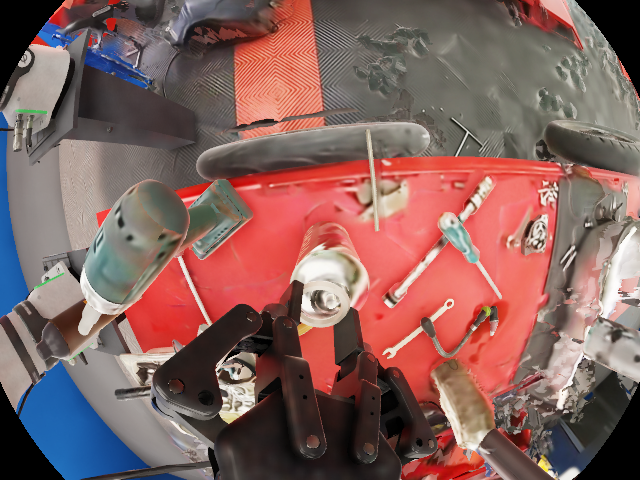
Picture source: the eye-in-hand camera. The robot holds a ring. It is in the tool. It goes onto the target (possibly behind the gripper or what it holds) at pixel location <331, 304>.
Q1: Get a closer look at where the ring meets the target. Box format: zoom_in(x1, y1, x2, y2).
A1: zoom_in(290, 250, 390, 350)
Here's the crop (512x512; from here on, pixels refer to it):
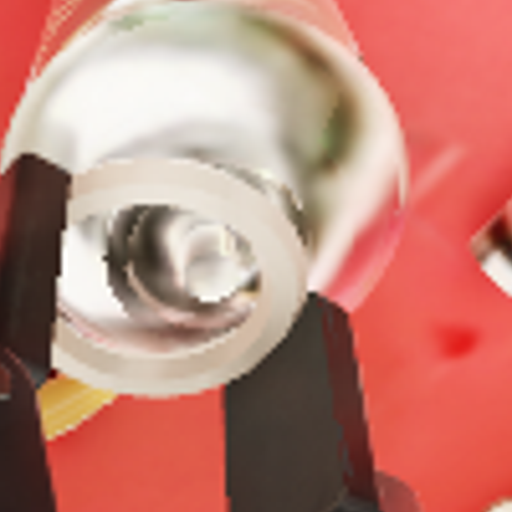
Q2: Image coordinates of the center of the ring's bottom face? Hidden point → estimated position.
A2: (152, 270)
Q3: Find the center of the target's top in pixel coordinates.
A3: (210, 277)
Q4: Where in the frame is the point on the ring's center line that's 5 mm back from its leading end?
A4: (151, 295)
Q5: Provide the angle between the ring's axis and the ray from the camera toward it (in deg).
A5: 42
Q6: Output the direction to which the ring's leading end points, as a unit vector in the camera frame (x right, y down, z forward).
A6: [0.02, -0.45, 0.89]
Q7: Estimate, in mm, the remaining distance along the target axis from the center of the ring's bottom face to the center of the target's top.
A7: 5.8 mm
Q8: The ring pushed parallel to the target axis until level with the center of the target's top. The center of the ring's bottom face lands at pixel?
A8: (153, 250)
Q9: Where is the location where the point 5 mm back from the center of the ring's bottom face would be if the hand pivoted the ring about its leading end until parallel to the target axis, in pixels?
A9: (152, 289)
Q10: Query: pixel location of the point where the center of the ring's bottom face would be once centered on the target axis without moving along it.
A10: (212, 298)
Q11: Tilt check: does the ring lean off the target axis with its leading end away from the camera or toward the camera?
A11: Toward
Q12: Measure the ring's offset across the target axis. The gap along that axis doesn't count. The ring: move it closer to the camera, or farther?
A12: Farther
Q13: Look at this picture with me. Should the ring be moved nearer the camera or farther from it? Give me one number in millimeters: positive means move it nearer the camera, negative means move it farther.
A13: -4.6 mm
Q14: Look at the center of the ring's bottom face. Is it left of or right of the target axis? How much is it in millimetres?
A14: 7.9 mm left
